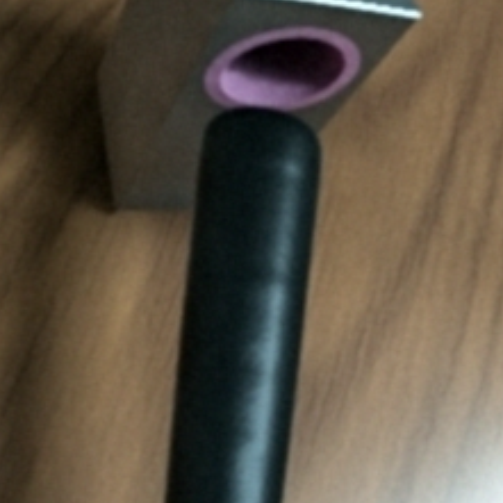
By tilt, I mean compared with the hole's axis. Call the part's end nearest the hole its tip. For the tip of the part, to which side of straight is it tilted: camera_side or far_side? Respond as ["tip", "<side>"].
["tip", "far_side"]
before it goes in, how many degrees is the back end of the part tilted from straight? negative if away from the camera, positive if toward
+3°
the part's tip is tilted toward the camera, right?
no
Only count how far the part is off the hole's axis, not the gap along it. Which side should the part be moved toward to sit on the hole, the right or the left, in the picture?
right
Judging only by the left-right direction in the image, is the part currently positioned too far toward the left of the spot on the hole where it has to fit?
Yes
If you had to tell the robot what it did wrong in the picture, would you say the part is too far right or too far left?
I'd say it's too far left.
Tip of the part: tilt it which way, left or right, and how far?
18° to the left
